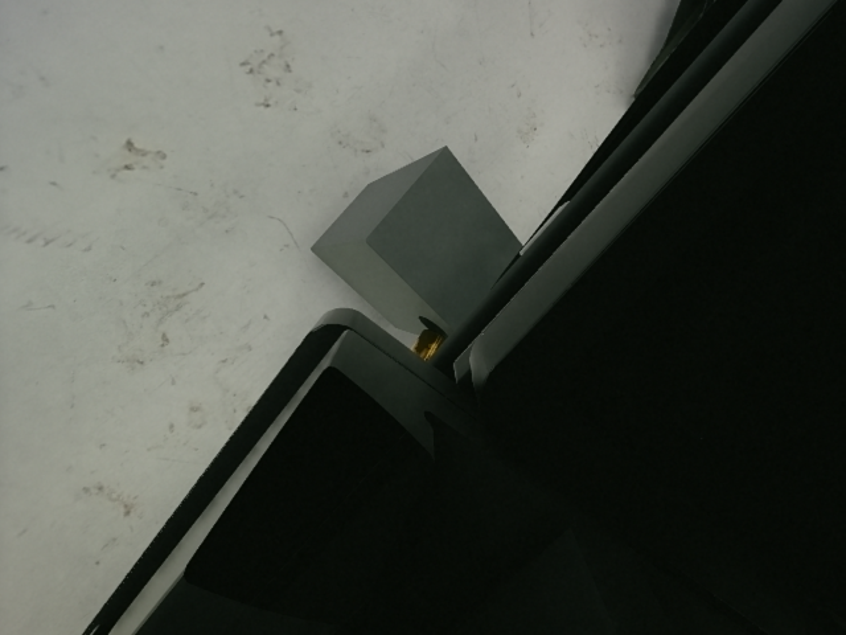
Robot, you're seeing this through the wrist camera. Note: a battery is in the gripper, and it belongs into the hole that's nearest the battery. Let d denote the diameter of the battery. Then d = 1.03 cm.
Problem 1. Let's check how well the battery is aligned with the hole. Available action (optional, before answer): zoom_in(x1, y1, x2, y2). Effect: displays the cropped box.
zoom_in(380, 280, 520, 420)
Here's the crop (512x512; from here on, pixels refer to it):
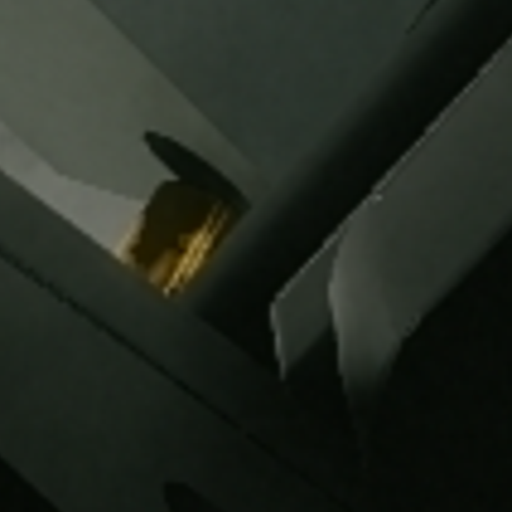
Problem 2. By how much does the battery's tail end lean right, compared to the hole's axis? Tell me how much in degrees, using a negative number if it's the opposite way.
5
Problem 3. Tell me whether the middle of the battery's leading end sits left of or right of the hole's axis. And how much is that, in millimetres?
Right, 3 mm
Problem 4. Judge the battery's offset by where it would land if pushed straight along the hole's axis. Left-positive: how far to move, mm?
3 mm
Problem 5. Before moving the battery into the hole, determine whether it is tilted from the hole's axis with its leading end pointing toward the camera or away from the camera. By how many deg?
Away, 14°
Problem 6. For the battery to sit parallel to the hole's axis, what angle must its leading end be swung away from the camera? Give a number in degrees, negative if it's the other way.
-14
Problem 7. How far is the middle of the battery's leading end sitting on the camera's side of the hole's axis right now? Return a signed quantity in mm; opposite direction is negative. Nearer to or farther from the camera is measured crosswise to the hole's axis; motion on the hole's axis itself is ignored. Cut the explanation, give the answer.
2
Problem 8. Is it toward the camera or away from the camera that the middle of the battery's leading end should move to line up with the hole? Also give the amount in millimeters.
Away, 2 mm
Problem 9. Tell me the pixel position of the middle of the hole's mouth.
(198, 175)
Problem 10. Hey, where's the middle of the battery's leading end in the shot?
(206, 212)
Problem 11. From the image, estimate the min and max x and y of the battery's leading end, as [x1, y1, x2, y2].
[157, 176, 256, 247]
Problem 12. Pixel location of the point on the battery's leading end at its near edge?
(220, 191)
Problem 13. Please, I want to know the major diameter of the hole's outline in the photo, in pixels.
139 px
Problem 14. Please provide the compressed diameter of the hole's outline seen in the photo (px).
31 px
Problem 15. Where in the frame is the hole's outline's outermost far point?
(189, 187)
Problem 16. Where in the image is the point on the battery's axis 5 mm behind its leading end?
(180, 255)
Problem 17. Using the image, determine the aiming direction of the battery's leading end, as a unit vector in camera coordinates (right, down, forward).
[0.47, -0.75, 0.46]
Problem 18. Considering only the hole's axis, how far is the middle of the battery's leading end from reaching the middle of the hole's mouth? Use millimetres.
3 mm
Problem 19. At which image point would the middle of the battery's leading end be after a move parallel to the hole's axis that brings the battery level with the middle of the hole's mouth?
(223, 188)
